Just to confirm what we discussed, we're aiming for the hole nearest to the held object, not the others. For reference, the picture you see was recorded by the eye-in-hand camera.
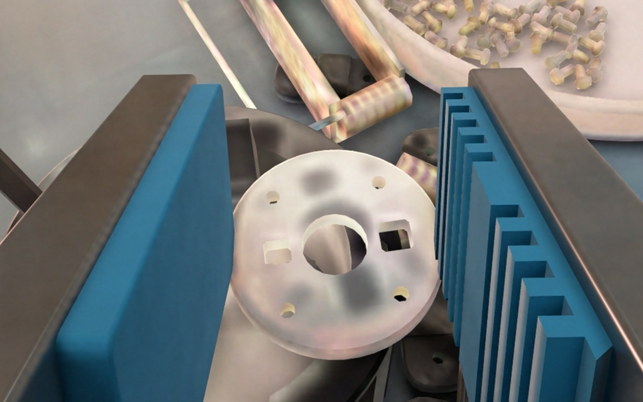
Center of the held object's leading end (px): (334, 253)
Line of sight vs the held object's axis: 23°
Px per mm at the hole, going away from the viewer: 7.2
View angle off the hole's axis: 29°
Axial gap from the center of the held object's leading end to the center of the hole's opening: 2.8 mm
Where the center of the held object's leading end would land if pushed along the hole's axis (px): (334, 263)
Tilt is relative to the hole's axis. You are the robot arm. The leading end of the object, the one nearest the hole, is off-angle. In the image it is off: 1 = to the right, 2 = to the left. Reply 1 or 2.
1
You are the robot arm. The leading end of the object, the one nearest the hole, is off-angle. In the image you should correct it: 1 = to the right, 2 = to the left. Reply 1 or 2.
2
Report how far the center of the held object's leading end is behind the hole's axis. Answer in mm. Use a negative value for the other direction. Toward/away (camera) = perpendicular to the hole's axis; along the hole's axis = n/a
-3.2
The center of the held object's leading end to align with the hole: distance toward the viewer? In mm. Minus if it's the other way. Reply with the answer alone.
-3.2
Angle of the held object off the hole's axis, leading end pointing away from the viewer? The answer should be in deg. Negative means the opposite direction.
5
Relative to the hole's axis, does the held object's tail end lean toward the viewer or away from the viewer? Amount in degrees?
5° toward
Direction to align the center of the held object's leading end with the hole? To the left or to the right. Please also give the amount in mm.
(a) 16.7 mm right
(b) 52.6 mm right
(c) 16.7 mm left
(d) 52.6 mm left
c
